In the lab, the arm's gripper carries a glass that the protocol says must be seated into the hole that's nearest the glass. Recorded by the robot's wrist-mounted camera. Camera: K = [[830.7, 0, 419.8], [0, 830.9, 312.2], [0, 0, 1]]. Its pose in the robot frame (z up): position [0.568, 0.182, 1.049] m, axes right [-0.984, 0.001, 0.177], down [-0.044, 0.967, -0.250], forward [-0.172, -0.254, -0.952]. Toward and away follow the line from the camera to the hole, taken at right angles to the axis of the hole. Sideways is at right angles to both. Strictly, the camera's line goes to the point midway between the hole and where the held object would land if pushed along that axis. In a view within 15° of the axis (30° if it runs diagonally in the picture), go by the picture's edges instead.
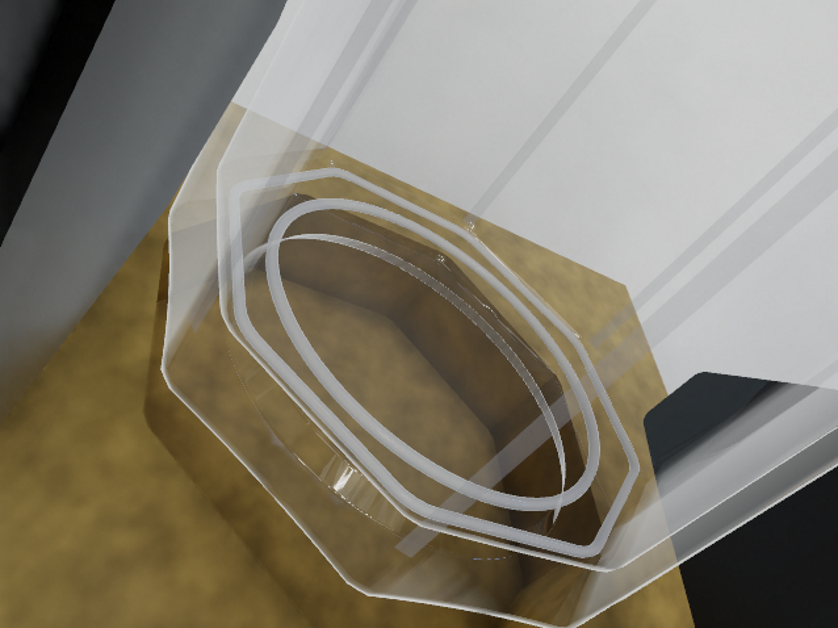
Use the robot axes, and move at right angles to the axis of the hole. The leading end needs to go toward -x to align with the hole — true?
Yes
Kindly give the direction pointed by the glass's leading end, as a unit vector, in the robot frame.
[0.46, 0.54, -0.71]
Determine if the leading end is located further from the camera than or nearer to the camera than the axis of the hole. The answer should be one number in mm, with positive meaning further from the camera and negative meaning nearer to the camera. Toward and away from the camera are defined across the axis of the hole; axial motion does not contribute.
-6
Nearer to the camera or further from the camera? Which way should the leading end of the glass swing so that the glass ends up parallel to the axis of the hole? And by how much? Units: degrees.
Further, 7°
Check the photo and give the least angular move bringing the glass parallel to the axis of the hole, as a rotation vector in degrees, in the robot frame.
[-7, 3, -2]
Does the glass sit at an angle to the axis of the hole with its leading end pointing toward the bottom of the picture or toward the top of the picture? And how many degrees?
Down, 3°
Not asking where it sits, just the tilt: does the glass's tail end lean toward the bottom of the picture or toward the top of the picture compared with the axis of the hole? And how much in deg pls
Up, 3°
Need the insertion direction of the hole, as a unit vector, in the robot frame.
[0.43, 0.43, -0.79]
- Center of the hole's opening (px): [399, 394]
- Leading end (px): [407, 379]
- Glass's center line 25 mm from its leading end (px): [533, 239]
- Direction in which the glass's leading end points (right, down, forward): [-0.58, 0.67, 0.46]
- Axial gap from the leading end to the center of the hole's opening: 7 mm
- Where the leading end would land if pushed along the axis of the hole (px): [376, 410]
